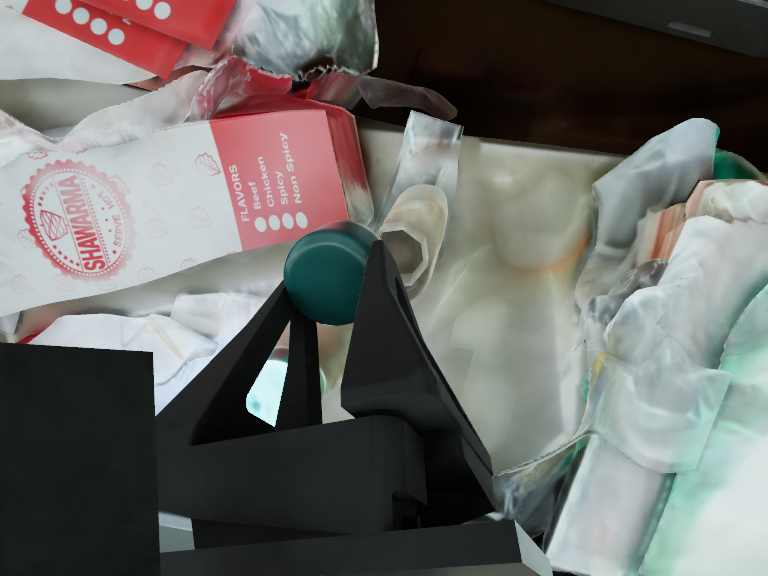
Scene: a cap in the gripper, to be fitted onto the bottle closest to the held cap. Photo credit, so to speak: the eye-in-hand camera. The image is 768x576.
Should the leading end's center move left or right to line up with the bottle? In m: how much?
right, 0.016 m
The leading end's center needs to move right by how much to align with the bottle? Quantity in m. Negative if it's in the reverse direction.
0.016
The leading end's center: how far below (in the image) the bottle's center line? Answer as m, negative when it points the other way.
-0.004
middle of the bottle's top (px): (395, 258)
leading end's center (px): (346, 264)
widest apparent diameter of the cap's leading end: 90 px
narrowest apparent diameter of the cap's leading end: 82 px
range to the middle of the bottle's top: 19.9 cm
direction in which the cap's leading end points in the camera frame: [0.19, -0.31, 0.93]
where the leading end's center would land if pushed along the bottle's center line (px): (360, 249)
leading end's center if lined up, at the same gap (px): (386, 275)
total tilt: 3°
